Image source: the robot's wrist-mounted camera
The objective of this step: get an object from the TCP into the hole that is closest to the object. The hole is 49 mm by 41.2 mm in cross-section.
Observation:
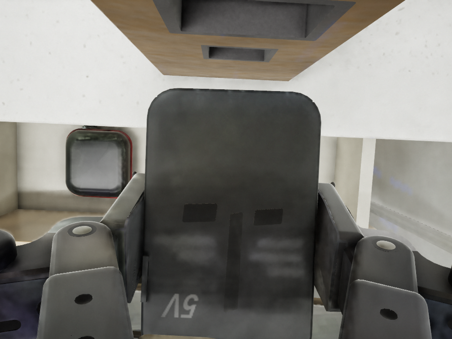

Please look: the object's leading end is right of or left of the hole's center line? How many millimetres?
3 mm left
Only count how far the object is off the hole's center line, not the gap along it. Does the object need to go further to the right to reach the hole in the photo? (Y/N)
Y
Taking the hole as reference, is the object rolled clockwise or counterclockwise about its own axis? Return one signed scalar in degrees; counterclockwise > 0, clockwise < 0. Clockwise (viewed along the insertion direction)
+1
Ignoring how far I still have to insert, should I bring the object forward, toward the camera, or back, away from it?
I should bring it back.
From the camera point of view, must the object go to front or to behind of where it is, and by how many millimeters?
To behind, 10 mm
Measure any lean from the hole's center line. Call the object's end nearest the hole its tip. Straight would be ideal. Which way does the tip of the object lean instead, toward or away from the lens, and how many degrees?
Away from the lens, 4°
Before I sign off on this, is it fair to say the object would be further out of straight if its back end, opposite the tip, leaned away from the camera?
No
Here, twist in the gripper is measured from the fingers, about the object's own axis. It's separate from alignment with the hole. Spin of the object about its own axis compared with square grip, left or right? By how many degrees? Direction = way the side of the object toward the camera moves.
0°
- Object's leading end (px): (235, 99)
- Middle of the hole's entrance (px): (247, 20)
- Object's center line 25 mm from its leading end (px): (232, 177)
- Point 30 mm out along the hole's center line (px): (242, 109)
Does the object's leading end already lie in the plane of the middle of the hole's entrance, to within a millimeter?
No
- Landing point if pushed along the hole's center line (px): (239, 10)
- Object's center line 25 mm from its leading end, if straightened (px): (231, 176)
